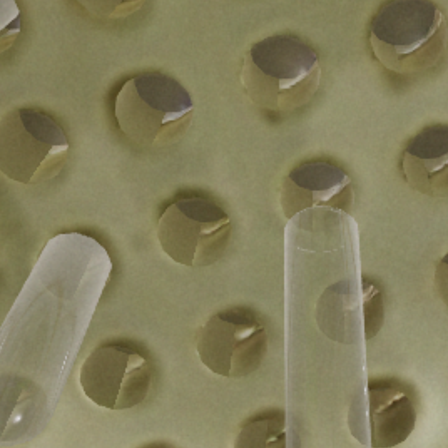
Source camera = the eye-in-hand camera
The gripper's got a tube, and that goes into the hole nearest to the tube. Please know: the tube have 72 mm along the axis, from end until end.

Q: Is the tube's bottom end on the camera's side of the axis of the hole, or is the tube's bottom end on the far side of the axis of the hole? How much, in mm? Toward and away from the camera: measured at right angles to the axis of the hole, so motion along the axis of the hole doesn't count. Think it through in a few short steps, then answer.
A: Leading end at (321, 229), hole at (317, 197)
Gap along the axis ≈ 14.6 mm
Pushed straight in, it lands at (320, 197)
Its miss has a component of 0.0 px towards the camera
Scale that way ≈ 5.74 px/mm
Offset = 0.0 / 5.74 = 0.0 mm
Final answer: 0.0 mm

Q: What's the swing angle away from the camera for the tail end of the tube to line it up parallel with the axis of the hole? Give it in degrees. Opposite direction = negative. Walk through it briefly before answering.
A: Leading end at (321, 229)
30 mm back along its center line: (326, 394)
If it were straight, that would be at (322, 312)
The difference has a component of 93.1 px away from the camera
At about 6.73 px/mm, that's 93.1 / 6.73 = 13.8 mm
Its tail end leans asin(13.8 / 30) = 27° that way, so its leading end points towards the camera
Final answer: -27

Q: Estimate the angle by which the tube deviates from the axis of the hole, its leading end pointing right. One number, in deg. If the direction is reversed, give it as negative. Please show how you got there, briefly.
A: Leading end at (321, 229)
30 mm back along its center line: (326, 394)
If it were straight, that would be at (322, 312)
The difference has a component of 2.8 px right
At about 7.53 px/mm, that's 2.8 / 7.53 = 0.4 mm
Its tail end leans asin(0.4 / 30) = 1° that way, so its leading end points left
Final answer: -1

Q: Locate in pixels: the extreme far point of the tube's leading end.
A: (321, 253)

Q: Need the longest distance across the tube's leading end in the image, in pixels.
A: 73 px

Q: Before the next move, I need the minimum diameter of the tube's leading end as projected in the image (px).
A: 49 px

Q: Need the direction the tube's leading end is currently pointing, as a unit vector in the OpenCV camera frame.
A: [-0.06, -0.75, 0.66]

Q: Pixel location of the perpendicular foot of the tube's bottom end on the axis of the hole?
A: (317, 229)
